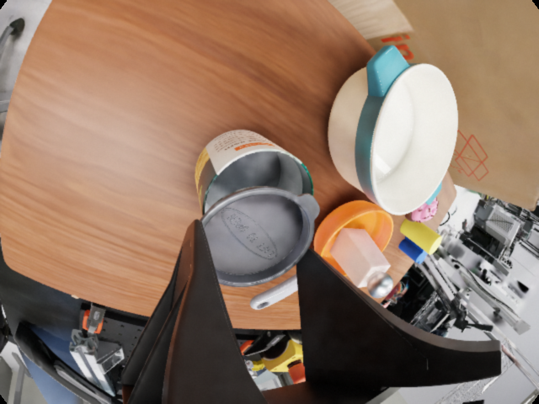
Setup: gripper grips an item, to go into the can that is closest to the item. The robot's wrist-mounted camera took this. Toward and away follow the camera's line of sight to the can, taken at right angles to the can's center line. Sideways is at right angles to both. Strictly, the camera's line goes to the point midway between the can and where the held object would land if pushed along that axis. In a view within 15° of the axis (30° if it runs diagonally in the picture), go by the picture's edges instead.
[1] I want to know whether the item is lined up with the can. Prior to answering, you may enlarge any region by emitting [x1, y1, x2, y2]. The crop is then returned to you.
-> [130, 80, 400, 350]
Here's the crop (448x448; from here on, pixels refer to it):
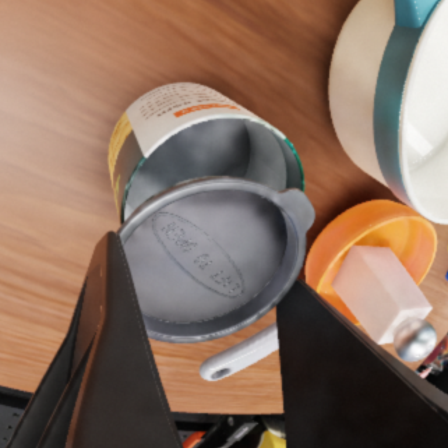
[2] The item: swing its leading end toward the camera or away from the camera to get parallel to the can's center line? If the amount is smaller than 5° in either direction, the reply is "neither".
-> neither
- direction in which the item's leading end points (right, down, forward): [-0.31, -0.51, 0.80]
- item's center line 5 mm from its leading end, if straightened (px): (208, 267)
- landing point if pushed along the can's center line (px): (198, 249)
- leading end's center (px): (203, 258)
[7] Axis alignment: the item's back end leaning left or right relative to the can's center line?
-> left
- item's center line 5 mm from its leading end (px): (207, 268)
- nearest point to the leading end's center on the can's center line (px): (225, 220)
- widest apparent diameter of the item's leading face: 183 px
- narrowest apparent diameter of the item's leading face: 139 px
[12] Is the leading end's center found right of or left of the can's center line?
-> left
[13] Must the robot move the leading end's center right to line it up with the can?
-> yes
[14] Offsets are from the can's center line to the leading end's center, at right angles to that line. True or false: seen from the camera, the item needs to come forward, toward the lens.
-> True
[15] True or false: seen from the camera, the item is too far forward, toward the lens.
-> False
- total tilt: 4°
